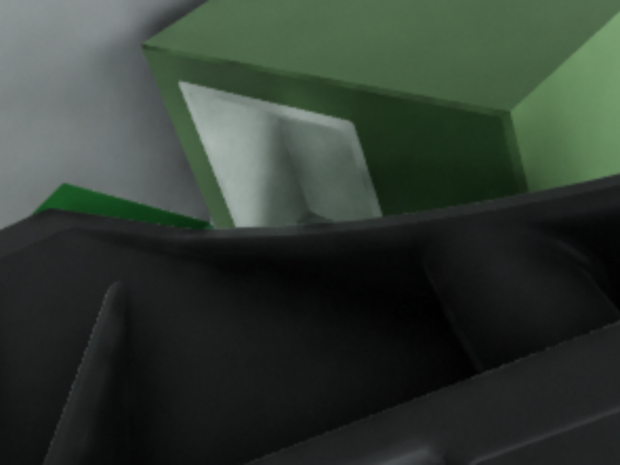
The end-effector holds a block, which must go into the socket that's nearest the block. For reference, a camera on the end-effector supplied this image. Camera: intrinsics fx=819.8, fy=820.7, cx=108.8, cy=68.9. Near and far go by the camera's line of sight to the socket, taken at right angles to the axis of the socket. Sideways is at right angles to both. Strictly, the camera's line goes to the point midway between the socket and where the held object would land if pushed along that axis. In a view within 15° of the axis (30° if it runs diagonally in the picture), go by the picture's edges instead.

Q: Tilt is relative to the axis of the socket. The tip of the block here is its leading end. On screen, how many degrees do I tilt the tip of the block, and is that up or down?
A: 10°, down

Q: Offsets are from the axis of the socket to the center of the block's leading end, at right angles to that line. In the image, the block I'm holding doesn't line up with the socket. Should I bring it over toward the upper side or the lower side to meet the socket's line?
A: lower

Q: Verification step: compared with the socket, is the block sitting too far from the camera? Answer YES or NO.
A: YES

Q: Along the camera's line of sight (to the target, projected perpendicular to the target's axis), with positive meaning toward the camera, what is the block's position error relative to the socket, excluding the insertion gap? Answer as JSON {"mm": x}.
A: {"mm": -3.2}

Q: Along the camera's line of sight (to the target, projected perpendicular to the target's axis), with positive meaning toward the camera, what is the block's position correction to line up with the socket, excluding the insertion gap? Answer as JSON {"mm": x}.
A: {"mm": 3.2}

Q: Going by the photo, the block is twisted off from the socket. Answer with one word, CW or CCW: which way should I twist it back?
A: CW

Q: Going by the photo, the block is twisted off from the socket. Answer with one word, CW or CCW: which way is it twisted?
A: CCW
